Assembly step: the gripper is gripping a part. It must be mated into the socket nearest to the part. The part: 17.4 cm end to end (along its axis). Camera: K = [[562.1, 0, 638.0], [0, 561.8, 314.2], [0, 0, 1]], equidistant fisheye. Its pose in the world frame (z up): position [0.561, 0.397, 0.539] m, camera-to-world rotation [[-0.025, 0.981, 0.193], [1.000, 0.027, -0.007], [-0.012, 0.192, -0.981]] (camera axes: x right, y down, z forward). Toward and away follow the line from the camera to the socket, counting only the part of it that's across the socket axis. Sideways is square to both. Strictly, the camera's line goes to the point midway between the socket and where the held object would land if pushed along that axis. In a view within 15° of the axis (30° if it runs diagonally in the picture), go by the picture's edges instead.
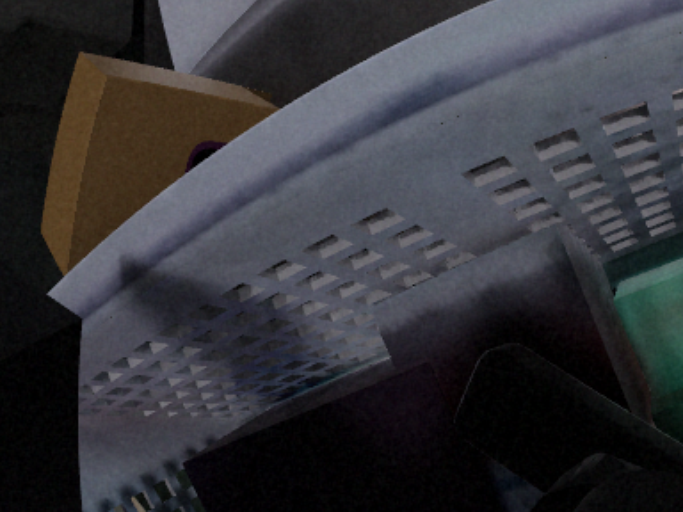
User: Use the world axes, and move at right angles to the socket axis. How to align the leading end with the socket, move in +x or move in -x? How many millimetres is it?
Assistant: -x, 0.3 mm
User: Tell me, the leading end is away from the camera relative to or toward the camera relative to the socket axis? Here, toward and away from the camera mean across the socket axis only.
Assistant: away
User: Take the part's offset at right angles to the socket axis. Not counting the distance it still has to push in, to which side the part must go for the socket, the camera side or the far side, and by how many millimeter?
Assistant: To the camera side, 3.2 mm.
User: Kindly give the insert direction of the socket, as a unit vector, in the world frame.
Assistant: [-0.43, -0.87, -0.23]
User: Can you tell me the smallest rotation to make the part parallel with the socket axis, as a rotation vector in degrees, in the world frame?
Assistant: [0, 0, 0]
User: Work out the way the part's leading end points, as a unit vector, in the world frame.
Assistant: [-0.43, -0.87, -0.24]
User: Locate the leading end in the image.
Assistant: (476,382)
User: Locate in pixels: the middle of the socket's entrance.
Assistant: (207,187)
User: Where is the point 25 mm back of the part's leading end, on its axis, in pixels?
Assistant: (570,443)
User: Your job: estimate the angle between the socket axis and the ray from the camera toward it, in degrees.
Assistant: 38°
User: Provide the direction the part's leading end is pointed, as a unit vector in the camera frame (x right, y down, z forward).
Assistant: [-0.86, -0.49, 0.16]
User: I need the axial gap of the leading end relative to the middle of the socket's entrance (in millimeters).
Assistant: 110.5 mm
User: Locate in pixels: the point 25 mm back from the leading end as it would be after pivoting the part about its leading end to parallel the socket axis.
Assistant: (570,443)
